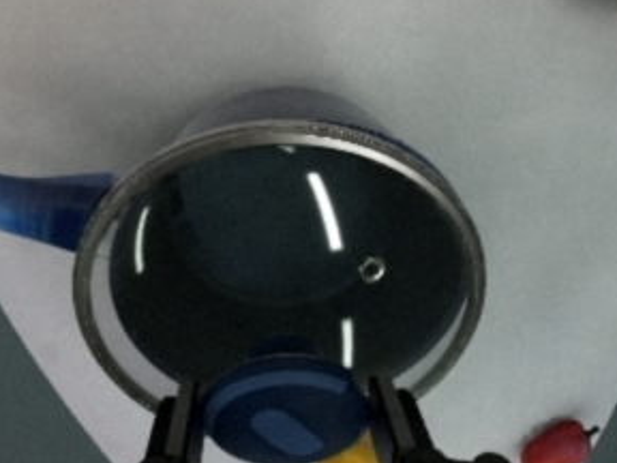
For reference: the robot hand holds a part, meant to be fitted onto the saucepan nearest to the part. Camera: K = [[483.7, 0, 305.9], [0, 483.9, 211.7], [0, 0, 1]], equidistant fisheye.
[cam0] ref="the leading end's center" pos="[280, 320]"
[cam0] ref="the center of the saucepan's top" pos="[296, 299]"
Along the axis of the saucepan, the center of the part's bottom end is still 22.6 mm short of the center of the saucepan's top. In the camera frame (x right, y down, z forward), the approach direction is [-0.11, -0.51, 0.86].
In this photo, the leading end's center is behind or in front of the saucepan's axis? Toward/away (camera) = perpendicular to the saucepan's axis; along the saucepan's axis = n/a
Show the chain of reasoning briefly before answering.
Leading end at [280, 320], saucepan at [296, 299]
Gap along the axis ≈ 22.6 mm
Pushed straight on, it lands at [277, 286]
Its miss has a component of 15.5 px toward the viewer
Scale that way ≈ 1.68 px/mm
Offset = 15.5 / 1.68 = 9.2 mm
So: In front

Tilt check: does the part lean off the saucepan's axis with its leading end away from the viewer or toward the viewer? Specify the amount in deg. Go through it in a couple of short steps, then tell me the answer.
Leading end at [280, 320]
50 mm back along its center line: [287, 419]
If it were straight, that would be at [290, 419]
The difference has a component of 0.8 px toward the viewer
At about 1.65 px/mm, that's 0.8 / 1.65 = 0.5 mm
Its tail end leans asin(0.5 / 50) = 1° that way, so its leading end points away from the viewer
So: 1° away

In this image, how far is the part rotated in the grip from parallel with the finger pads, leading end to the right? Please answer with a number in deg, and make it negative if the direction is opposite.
-1

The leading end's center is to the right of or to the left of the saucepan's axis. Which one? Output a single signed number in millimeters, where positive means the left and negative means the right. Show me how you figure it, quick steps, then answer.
Leading end at [280, 320], saucepan at [296, 299]
Gap along the axis ≈ 22.6 mm
Pushed straight on, it lands at [277, 286]
Its miss has a component of 17.3 px to the left
Scale that way ≈ 2.2 px/mm
Offset = 17.3 / 2.2 = 7.9 mm
So: 7.9
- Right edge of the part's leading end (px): [478, 295]
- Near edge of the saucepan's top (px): [278, 118]
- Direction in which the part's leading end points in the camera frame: [-0.08, -0.50, 0.86]
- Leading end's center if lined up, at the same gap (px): [301, 333]
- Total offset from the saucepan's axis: 12.1 mm
